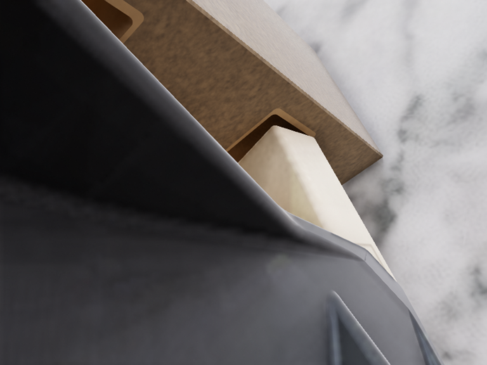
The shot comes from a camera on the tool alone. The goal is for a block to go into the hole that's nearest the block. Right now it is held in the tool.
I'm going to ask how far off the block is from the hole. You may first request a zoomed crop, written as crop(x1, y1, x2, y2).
crop(120, 20, 350, 250)
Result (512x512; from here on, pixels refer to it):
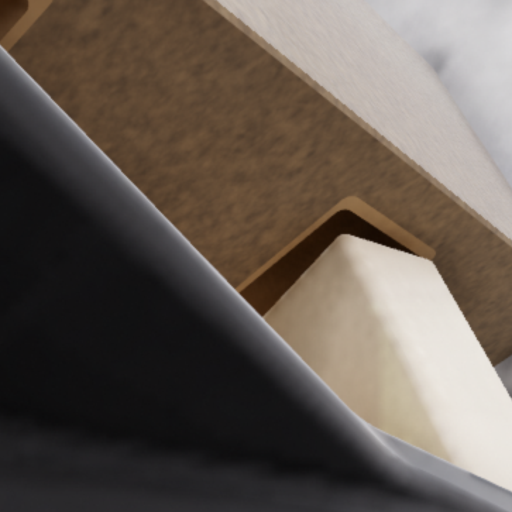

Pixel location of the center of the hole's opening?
(290, 310)

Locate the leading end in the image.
(312, 321)

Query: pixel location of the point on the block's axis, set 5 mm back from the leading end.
(329, 358)

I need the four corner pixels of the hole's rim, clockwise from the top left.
(154, 362), (343, 206), (424, 259), (248, 394)

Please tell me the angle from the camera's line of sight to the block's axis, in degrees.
57.5

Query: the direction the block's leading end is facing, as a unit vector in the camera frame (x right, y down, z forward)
[-0.34, -0.79, 0.52]

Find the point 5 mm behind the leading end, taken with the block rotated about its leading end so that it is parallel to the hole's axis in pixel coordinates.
(329, 358)

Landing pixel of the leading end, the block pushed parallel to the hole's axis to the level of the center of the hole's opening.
(305, 305)

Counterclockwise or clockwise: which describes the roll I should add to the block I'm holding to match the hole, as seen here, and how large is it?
Clockwise, 11.2°.

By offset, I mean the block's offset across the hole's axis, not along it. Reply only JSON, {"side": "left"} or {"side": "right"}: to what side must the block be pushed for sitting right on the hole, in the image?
{"side": "left"}
